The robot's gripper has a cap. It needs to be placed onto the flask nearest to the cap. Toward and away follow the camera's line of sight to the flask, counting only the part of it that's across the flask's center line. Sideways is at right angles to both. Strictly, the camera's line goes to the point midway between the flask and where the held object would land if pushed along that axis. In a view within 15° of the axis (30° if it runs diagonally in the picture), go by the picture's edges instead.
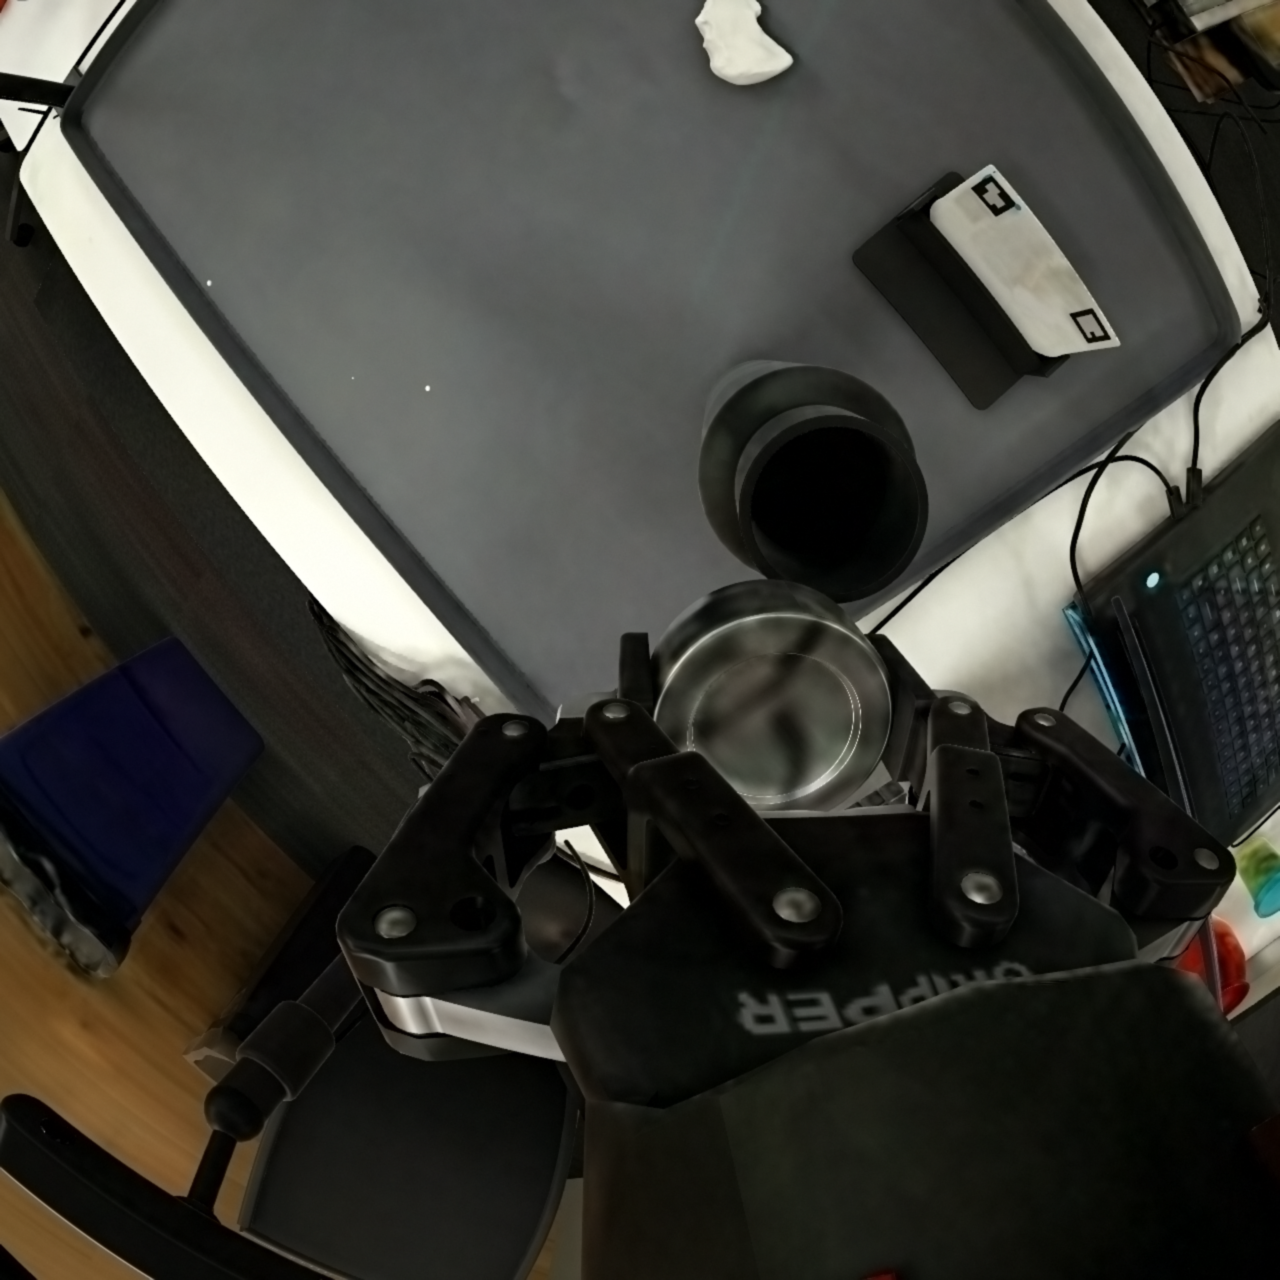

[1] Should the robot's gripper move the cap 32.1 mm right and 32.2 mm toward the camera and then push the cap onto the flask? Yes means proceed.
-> No. Swing the cap's rear end 6.6 degrees left, pivoting on its leading end. Then make that move, and push it straight on.

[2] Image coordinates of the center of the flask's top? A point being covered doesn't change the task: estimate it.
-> (836, 513)

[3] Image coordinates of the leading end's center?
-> (759, 686)

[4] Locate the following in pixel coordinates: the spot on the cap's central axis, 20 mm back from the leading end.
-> (774, 727)

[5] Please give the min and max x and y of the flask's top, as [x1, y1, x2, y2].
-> [738, 414, 928, 604]

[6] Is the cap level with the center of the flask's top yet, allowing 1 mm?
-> no

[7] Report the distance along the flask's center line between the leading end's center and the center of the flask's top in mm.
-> 14.5 mm

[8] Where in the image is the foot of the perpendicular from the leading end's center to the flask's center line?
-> (847, 528)

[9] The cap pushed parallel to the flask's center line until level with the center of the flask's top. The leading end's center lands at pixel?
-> (756, 661)
